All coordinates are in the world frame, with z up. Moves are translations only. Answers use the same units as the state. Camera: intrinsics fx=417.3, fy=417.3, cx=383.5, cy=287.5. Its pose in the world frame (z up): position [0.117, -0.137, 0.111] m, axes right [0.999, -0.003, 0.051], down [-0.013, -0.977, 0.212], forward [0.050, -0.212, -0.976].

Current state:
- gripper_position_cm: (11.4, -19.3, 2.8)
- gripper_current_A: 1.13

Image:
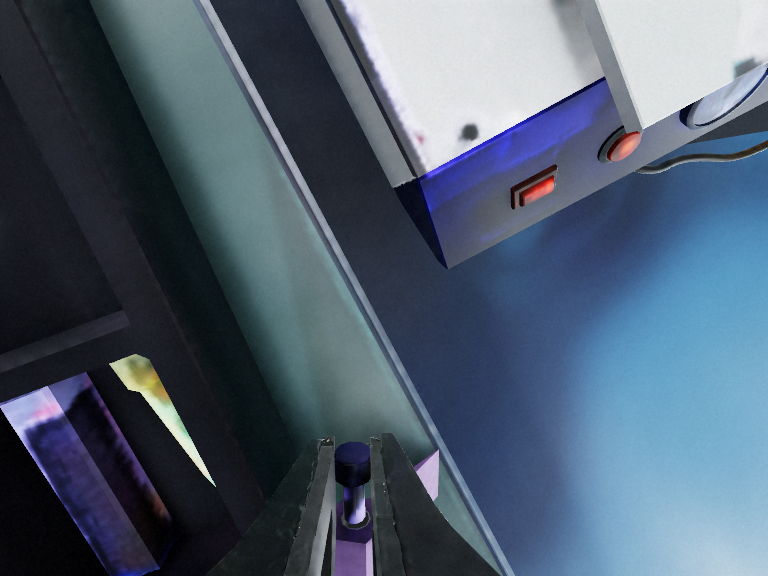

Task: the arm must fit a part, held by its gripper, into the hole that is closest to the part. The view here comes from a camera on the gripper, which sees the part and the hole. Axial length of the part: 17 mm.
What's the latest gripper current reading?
1.13 A
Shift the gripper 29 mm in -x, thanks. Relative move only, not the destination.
(-2.9, 0.0, 0.0)
